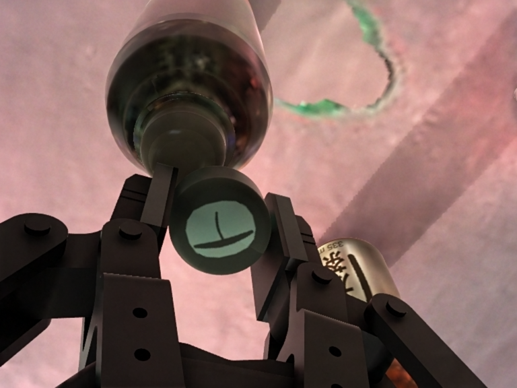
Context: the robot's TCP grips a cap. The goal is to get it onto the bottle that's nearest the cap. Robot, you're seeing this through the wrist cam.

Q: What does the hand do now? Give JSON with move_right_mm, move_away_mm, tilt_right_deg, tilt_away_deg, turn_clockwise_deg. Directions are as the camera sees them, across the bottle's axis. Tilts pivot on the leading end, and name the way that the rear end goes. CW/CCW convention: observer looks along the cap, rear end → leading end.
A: {"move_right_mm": -12.3, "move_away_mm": -12.6, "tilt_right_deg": -3, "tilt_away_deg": 11, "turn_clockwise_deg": 0}
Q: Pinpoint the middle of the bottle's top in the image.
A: (181, 160)
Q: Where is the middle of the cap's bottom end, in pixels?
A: (217, 211)
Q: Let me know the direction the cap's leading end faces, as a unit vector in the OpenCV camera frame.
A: [-0.13, -0.31, 0.94]
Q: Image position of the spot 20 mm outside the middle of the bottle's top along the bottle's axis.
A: (175, 192)
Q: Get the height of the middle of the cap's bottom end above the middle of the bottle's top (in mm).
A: 6.1 mm
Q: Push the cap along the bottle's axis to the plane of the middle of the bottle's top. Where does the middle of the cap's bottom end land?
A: (217, 201)
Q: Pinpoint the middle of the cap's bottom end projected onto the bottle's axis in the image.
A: (180, 169)
